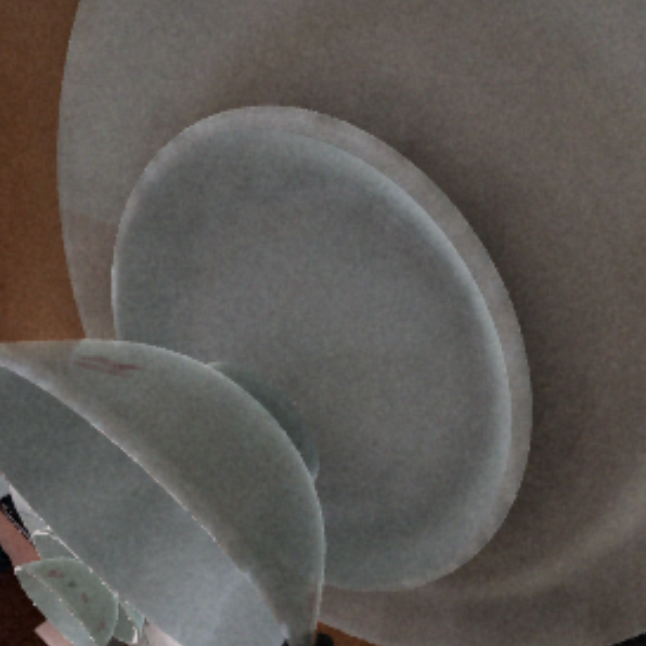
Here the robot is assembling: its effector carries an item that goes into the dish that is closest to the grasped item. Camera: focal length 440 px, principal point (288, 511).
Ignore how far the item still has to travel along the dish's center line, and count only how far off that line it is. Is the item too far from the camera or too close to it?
Too far from the camera, by 6 mm.

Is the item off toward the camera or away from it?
away

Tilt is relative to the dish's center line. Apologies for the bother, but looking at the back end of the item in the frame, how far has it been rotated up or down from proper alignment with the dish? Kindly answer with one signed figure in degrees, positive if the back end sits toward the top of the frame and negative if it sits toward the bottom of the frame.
-5°

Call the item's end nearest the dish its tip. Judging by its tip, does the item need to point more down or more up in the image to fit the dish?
down

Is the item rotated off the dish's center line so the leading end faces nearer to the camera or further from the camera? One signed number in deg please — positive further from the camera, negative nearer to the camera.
-6
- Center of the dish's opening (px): (272, 419)
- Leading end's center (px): (254, 432)
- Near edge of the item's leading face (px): (296, 402)
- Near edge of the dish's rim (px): (471, 271)
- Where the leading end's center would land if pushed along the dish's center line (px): (263, 426)
